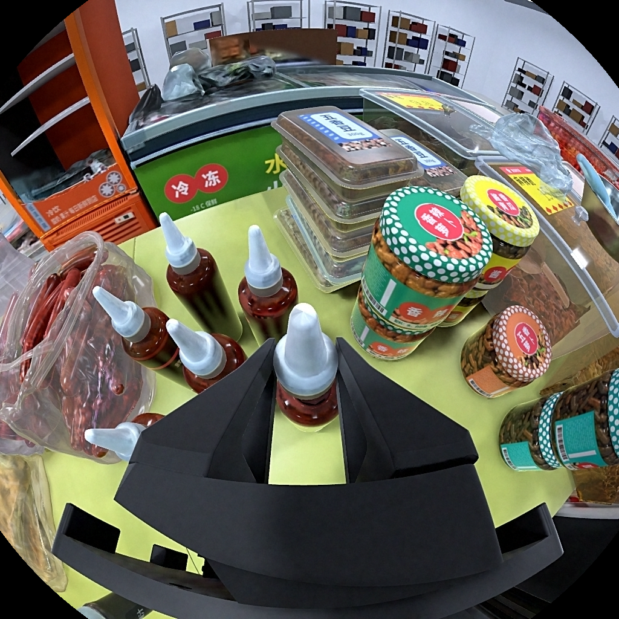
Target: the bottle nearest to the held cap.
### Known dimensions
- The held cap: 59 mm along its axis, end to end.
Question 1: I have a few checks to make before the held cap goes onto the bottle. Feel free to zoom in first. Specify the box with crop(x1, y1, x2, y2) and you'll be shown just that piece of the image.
crop(220, 250, 370, 400)
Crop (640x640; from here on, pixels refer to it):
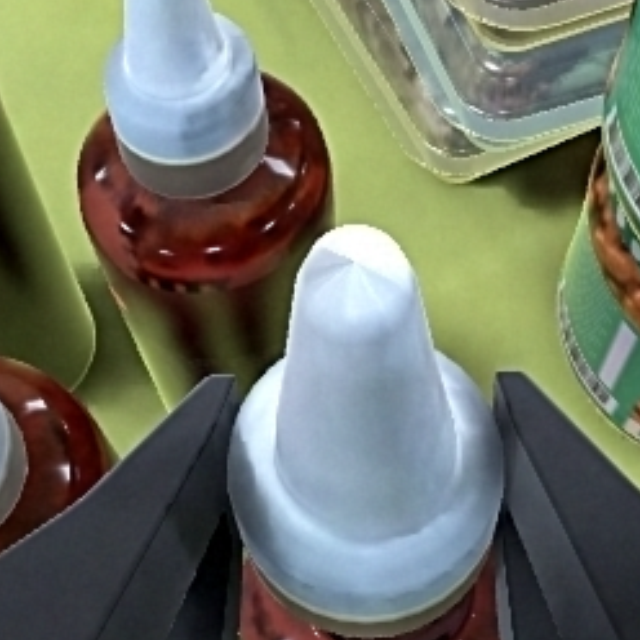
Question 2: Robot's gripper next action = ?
Shift the held cap 3 mm to the right and 2 mm toward the top of the picture. Then push it straight on.
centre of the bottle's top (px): (393, 559)
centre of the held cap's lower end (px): (368, 516)
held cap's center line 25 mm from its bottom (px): (365, 443)
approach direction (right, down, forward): [0.00, 0.48, 0.88]
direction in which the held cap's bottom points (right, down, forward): [0.00, 0.49, 0.87]
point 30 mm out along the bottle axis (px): (396, 498)
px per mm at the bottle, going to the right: 7.4
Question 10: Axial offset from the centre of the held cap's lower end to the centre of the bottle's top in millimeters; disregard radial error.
Can't tell exactly when looking along the axis: roughly 15 to 31 mm. A side view would help.
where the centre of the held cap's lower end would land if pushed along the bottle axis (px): (369, 570)
